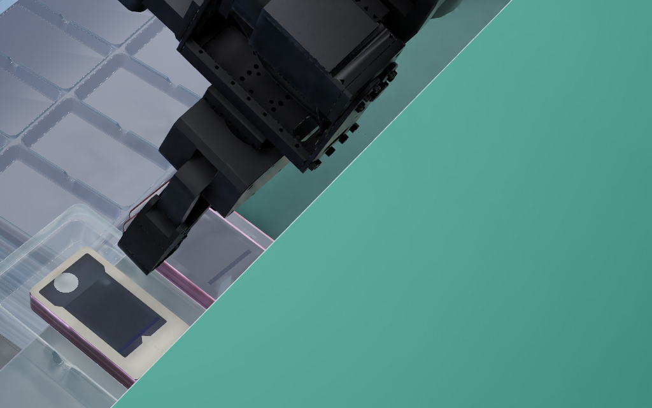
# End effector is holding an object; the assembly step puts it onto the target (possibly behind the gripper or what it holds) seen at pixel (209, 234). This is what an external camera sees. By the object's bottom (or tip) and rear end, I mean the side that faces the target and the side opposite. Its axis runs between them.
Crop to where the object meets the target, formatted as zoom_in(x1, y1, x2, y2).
zoom_in(20, 78, 350, 408)
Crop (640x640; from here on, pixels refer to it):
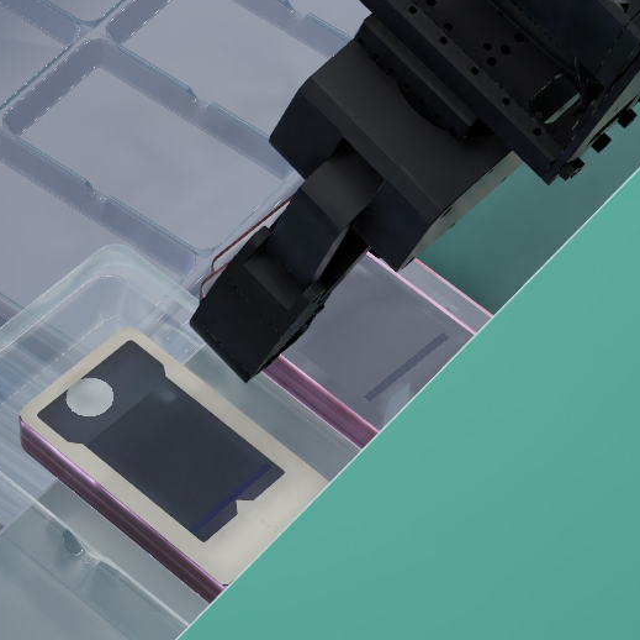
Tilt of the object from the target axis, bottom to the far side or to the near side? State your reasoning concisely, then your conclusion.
If it were straight, the object would be seen about 36° from end-on
It's seen about 38° from end-on
Its rear end leans 38 - 36 = 2° to the far side, so its bottom points to the near side
So: Near side
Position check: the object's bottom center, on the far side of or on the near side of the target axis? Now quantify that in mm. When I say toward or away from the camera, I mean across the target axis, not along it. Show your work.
Bottom at x=364, y=365, target at x=368, y=304
Gap along the axis ≈ 2.5 mm
Pushed straight on, it lands at x=364, y=369
Its miss has a component of 65.2 px to the near side
Scale that way ≈ 2.42 px/mm
Offset = 65.2 / 2.42 = 26.9 mm
So: 26.9 mm to the near side
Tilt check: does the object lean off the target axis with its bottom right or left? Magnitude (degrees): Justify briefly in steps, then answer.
Bottom at x=364, y=365
10 mm back along its center line: x=364, y=345
If it were straight, that would be at x=364, y=346
The difference has a component of 0.5 px left
At about 3.08 px/mm, that's 0.5 / 3.08 = 0.2 mm
Its rear end leans asin(0.2 / 10) = 1° that way, so its bottom points right
So: 1° right
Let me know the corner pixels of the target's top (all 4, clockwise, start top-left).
x=204, y=263, x=316, y=177, x=533, y=346, x=422, y=438
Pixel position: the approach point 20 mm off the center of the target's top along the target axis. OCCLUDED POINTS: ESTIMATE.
x=369, y=267
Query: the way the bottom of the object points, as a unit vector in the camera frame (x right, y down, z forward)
[-0.06, 0.65, 0.76]
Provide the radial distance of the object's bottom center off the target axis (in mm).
26.9
